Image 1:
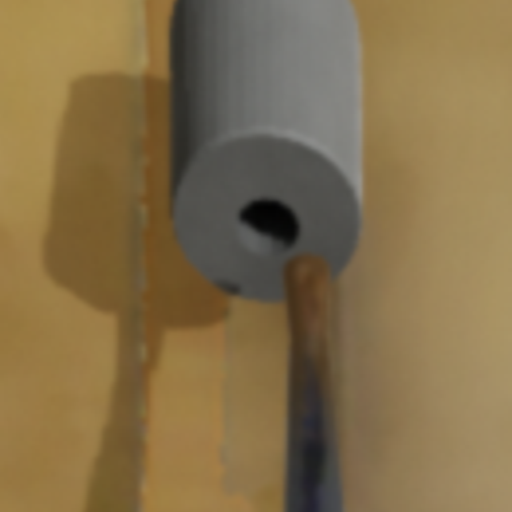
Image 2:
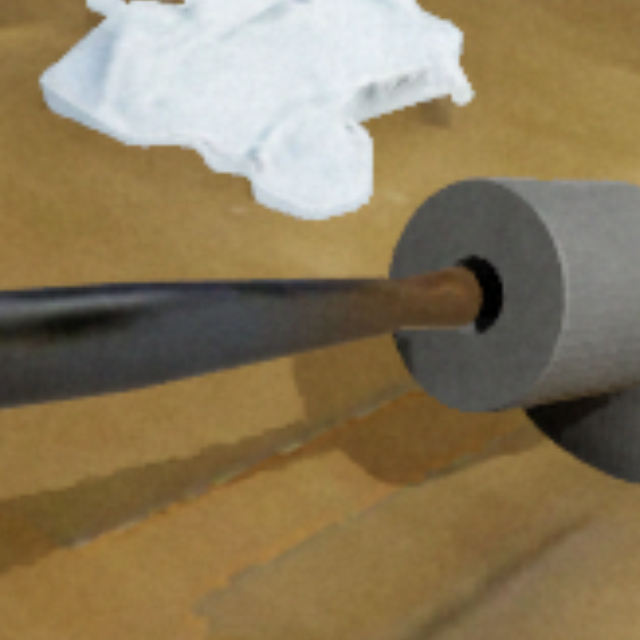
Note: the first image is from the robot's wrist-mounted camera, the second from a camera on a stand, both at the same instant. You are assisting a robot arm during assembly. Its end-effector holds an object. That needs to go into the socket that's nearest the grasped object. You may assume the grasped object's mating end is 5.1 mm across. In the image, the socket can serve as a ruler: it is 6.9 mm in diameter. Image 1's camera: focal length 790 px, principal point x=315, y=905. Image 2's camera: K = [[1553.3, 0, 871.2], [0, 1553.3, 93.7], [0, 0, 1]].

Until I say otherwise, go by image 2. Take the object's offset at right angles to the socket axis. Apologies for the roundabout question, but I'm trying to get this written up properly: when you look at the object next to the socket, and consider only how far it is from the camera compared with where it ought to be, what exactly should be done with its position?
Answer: Move it farther from the camera
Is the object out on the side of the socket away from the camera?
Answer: No
